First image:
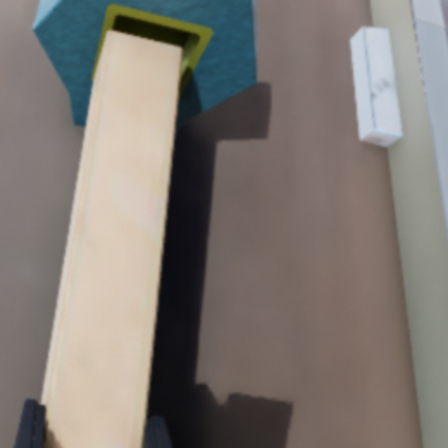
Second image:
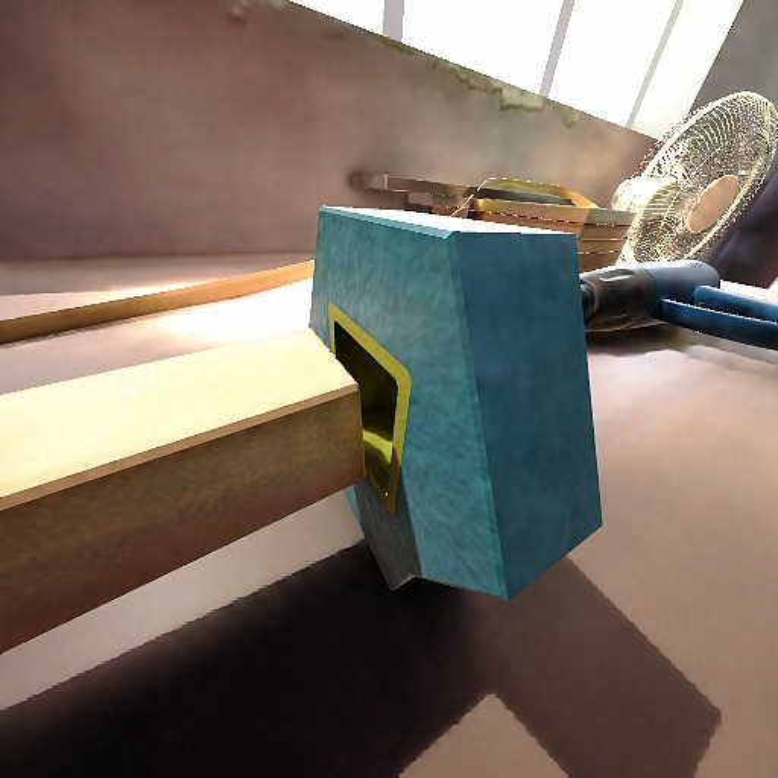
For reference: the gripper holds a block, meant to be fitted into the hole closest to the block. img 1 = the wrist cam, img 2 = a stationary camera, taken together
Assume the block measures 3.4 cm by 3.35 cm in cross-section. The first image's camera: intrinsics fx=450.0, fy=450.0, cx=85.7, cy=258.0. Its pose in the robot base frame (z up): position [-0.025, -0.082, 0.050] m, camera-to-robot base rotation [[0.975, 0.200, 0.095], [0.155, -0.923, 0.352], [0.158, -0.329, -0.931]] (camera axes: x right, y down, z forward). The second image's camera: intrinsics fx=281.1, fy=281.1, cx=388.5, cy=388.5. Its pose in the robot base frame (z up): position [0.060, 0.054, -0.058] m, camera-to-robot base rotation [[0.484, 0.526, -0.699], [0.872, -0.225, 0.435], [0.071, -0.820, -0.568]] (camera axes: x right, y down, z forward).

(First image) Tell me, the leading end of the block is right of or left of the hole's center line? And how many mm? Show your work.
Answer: Leading end at (135, 64), hole at (146, 58)
Gap along the axis ≈ 4.5 mm
Pushed straight in, it lands at (136, 56)
Its miss has a component of 10.0 px left
Scale that way ≈ 2.18 px/mm
Offset = 10.0 / 2.18 = 4.6 mm
Answer: left, 4.6 mm
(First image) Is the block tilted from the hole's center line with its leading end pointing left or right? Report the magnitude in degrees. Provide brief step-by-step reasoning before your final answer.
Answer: Leading end at (135, 64)
50 mm back along its center line: (122, 162)
If it were straight, that would be at (121, 156)
The difference has a component of 1.5 px right
At about 2.38 px/mm, that's 1.5 / 2.38 = 0.6 mm
Its back end leans asin(0.6 / 50) = 1° that way, so its leading end points left
Answer: left, 1 deg
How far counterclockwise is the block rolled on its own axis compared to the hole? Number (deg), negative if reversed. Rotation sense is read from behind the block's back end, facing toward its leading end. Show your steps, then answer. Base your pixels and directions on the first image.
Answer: Across its leading end, its midline runs from (100, 55) to (170, 72)
Matched to the hole, that would run from (99, 56) to (171, 72)
So it's rolled about 1° clockwise
Answer: -1
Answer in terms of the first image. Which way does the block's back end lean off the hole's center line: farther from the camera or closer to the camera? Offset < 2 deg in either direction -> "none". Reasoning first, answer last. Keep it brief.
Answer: Leading end at (135, 64)
50 mm back along its center line: (122, 162)
If it were straight, that would be at (121, 156)
The difference has a component of 5.5 px farther from the camera
At about 1.35 px/mm, that's 5.5 / 1.35 = 4.1 mm
Its back end leans asin(4.1 / 50) = 5° that way, so its leading end points closer to the camera
Answer: farther
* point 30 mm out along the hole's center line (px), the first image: (139, 110)
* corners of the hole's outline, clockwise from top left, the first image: (115, 13), (201, 35), (172, 95), (99, 77)
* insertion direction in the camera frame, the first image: [0.15, -0.92, 0.35]
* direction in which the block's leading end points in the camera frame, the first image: [0.14, -0.95, 0.28]
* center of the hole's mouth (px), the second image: (359, 405)
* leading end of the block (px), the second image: (338, 402)
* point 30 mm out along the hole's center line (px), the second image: (243, 436)
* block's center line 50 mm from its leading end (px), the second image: (123, 475)
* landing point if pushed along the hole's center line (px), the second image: (353, 398)
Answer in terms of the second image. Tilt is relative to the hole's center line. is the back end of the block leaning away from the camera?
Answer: yes
